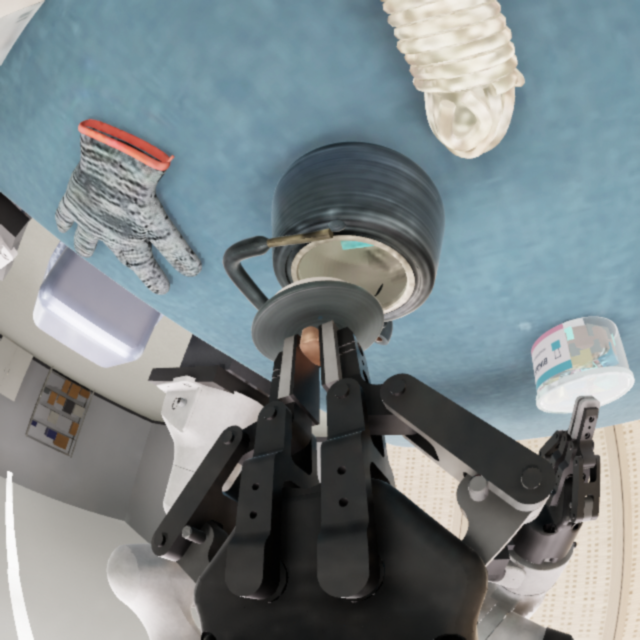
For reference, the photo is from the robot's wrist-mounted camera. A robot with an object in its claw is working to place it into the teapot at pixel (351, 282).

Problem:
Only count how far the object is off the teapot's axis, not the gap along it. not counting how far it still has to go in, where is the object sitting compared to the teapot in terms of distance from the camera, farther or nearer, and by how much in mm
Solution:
farther, 11.2 mm
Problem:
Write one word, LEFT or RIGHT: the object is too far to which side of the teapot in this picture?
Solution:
LEFT
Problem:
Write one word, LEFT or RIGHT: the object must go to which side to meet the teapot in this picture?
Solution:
RIGHT
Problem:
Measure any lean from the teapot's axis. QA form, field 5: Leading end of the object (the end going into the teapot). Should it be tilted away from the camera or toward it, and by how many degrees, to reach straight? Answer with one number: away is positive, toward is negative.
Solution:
-9°
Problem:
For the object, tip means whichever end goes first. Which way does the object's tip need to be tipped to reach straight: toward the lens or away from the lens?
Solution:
Toward the lens, by 9°.
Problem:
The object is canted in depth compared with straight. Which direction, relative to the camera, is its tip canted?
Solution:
Away from the camera
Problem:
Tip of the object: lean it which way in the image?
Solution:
Right
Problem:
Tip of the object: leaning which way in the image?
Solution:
Left
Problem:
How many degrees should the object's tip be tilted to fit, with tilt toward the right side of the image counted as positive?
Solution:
17°
